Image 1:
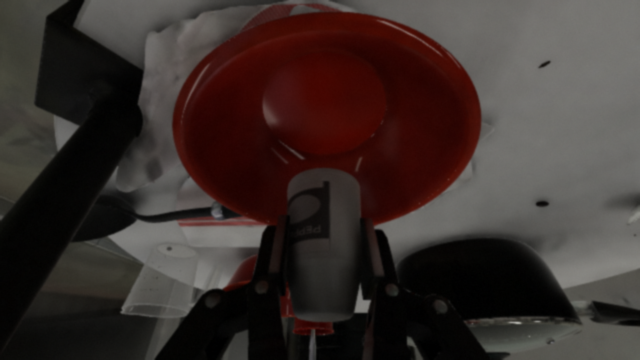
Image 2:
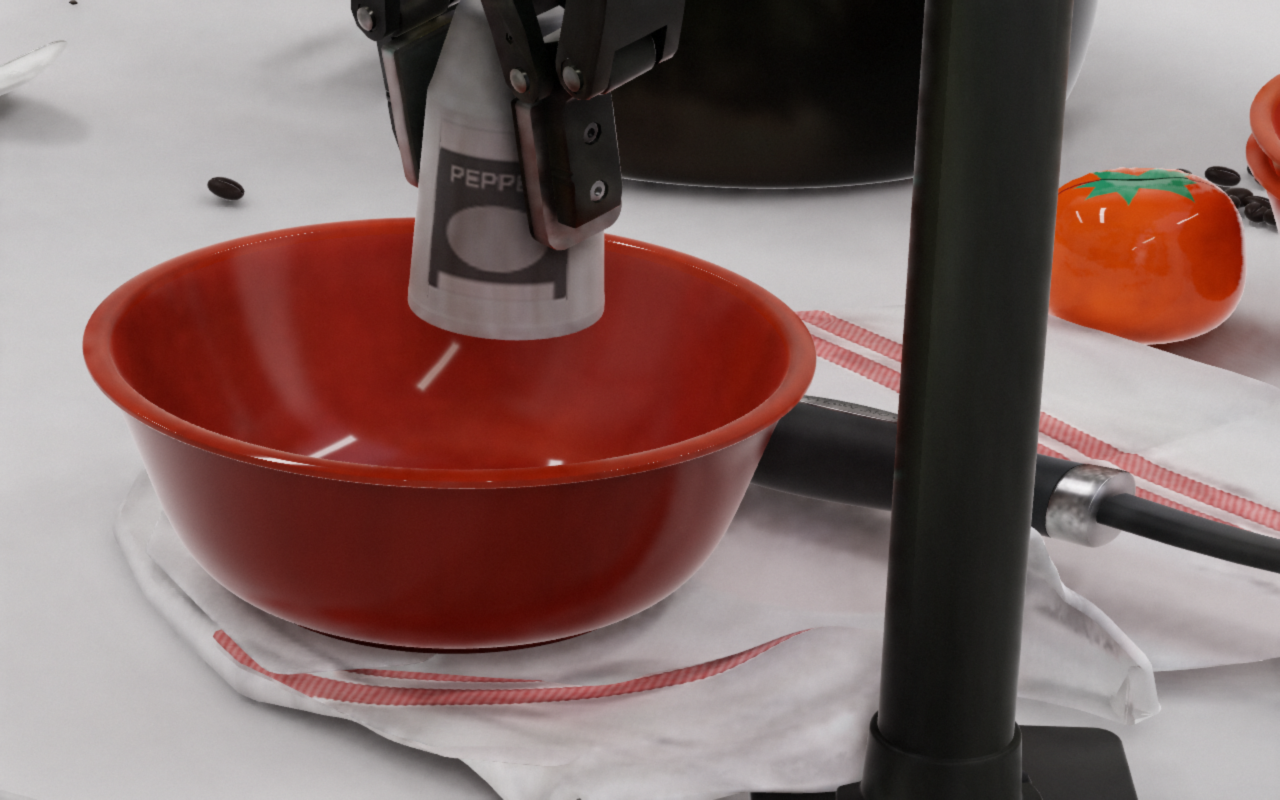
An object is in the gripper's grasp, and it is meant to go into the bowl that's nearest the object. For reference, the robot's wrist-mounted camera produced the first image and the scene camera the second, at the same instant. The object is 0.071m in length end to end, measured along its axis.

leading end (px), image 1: (323, 190)
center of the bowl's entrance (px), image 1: (325, 169)
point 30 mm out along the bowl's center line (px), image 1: (327, 214)
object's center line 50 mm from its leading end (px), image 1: (323, 271)
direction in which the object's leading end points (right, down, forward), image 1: [0.01, -0.80, 0.60]
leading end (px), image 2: (506, 305)
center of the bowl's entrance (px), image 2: (451, 335)
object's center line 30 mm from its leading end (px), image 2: (511, 179)
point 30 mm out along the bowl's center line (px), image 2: (454, 208)
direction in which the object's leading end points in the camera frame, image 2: [-0.06, 0.92, 0.38]
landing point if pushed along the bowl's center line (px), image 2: (505, 321)
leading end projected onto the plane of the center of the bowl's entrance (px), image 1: (323, 185)

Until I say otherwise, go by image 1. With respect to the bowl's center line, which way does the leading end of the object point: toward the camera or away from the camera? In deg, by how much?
toward, 1 degree

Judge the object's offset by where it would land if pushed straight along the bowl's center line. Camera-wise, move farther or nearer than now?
Nearer

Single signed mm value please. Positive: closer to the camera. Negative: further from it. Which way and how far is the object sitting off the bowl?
-15.3

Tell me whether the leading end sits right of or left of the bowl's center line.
left

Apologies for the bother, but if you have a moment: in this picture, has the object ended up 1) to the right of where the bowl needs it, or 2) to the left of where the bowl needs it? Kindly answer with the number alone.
2
